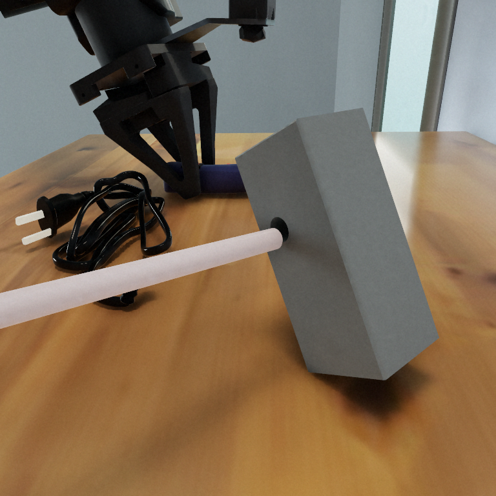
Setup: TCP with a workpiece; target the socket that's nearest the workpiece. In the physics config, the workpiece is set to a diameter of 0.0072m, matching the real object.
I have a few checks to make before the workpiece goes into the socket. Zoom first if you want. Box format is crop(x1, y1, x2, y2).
crop(220, 190, 320, 290)
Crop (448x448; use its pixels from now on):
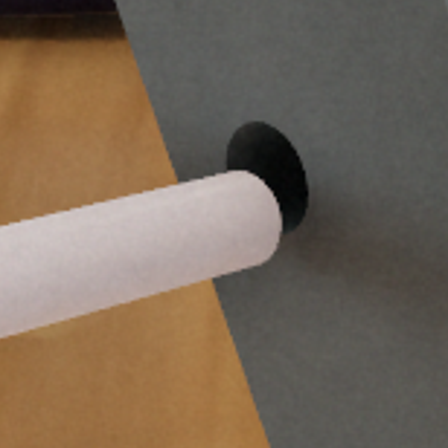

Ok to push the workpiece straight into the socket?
No. Tilt the workpiece's rear end 4° down in the image and 6° away from the camera, pivoting on its leading end. Shift the workpiece 2.3 mm up in the image. Then push it straight in.
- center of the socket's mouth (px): [266, 178]
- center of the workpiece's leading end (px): [249, 217]
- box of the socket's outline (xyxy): [226, 121, 307, 235]
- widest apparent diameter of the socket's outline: 118 px
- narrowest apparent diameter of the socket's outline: 76 px
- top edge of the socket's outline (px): [245, 123]
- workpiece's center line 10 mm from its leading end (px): [152, 242]
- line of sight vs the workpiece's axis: 45°
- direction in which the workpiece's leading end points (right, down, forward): [0.73, -0.19, 0.66]
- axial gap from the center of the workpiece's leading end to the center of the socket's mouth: 2.3 mm
